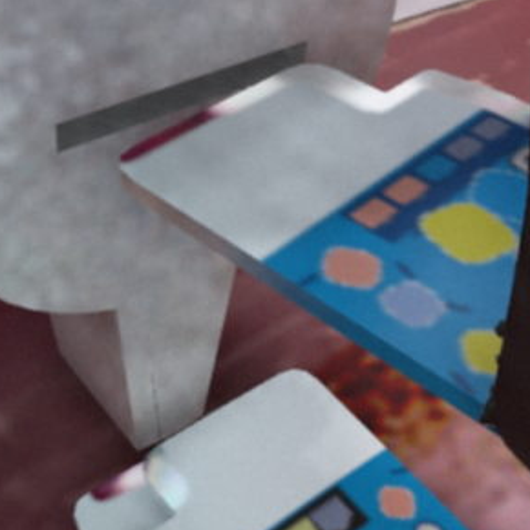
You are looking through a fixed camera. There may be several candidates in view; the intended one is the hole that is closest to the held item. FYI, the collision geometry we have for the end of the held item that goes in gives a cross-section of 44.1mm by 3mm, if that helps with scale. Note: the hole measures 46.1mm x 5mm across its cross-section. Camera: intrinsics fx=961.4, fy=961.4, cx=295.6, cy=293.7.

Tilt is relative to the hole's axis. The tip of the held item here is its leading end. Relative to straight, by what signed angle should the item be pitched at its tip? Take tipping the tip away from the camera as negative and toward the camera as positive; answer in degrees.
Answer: -4°
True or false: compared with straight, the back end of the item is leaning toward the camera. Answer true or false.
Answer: false
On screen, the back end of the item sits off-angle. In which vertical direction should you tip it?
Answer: Down
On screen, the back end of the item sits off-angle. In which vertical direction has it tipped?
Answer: Up
